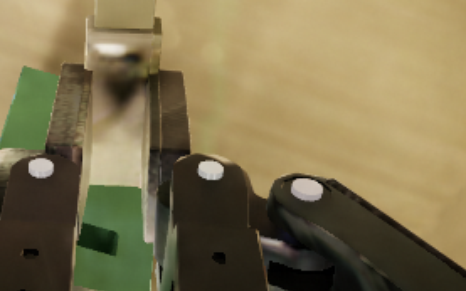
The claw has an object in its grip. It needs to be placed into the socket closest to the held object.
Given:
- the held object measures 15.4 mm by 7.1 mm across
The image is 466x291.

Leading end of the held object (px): (114, 177)
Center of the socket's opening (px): (86, 235)
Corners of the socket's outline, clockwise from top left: (57, 215), (119, 232), (116, 256), (51, 238)
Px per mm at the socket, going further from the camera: 2.9
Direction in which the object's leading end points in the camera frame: [-0.02, 0.77, 0.64]
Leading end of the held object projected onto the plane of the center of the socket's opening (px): (89, 241)

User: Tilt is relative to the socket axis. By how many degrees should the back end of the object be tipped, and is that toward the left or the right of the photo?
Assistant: 12°, toward the right.

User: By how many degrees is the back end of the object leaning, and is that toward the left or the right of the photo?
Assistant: 12°, toward the left.

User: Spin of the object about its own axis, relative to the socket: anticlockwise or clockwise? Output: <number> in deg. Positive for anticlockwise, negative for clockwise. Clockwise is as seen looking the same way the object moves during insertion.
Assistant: 7

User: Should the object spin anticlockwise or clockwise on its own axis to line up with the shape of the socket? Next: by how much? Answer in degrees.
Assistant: 7° clockwise

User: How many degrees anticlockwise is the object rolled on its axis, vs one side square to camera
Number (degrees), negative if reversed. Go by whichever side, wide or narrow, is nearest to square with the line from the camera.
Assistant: 3

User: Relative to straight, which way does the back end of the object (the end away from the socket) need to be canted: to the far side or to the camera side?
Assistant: Far side

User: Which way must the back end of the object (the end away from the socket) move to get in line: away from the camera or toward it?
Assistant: Away from the camera

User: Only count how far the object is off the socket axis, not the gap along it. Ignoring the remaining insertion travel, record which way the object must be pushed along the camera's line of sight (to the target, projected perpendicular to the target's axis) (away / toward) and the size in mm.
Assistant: Away, 1 mm

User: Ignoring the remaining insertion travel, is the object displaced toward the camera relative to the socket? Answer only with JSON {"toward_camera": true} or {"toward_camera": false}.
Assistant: {"toward_camera": true}
